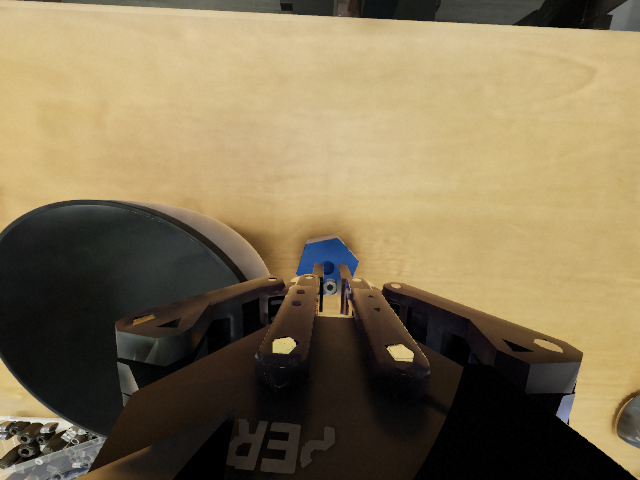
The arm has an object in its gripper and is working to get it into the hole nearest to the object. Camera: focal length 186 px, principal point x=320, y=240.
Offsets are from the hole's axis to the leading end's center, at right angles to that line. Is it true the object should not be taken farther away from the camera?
Yes
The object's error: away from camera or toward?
Away from the camera.
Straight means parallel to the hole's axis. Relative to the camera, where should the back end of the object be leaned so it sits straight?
Away from the camera
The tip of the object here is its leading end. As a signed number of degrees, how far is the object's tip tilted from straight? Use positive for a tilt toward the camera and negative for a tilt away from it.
-14°
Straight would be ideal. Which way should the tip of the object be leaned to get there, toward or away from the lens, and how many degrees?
Toward the lens, 14°
